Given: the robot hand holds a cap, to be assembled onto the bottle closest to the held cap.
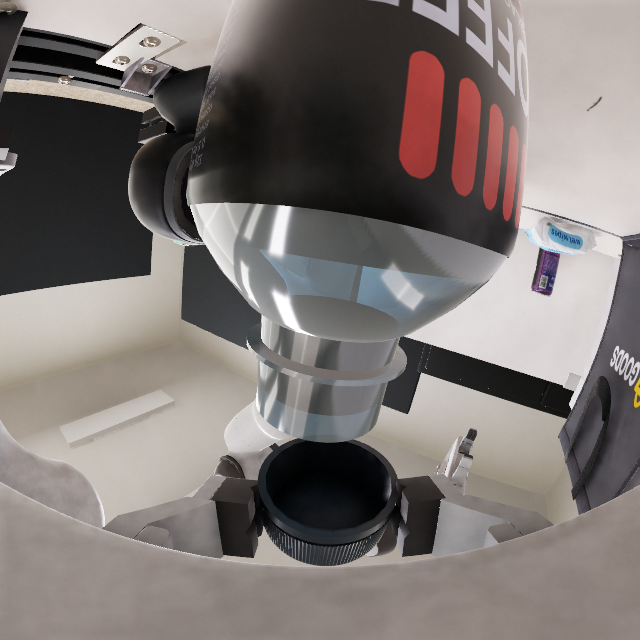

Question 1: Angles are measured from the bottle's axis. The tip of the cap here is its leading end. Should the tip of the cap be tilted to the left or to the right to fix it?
The tip should be tilted to the right.
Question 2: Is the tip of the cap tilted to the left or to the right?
The tip is tilted to the left.
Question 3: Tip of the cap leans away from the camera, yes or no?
No
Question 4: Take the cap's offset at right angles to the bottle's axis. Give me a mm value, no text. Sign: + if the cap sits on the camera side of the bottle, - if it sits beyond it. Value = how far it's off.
7
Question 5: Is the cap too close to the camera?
Yes.
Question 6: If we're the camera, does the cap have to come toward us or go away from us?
away from us
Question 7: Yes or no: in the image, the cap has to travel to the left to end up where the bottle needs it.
Yes
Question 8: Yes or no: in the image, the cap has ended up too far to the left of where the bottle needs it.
No
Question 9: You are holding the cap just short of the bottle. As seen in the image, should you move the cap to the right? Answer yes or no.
No
